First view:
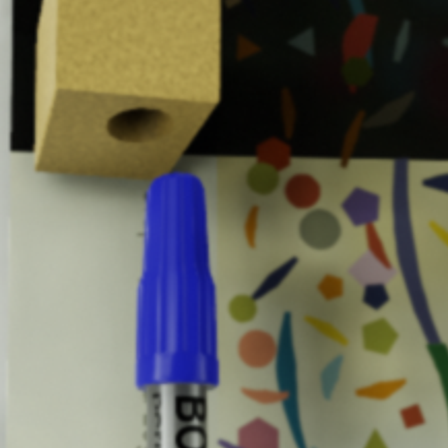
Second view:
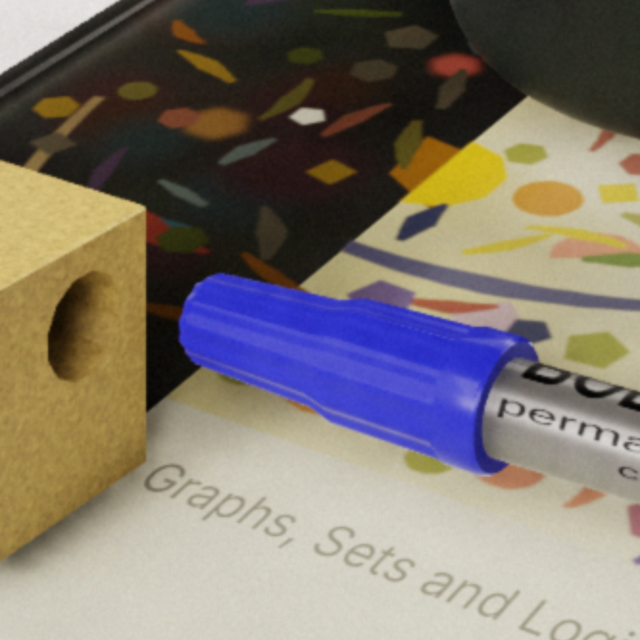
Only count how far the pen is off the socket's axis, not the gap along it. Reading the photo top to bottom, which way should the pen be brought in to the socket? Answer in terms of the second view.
Toward the bottom
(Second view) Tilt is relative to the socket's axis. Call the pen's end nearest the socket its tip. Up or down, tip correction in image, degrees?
Up 2°
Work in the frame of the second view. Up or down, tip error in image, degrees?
Down 2°
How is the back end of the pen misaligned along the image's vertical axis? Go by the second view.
Tilted up
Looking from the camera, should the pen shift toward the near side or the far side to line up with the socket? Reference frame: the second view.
Near side
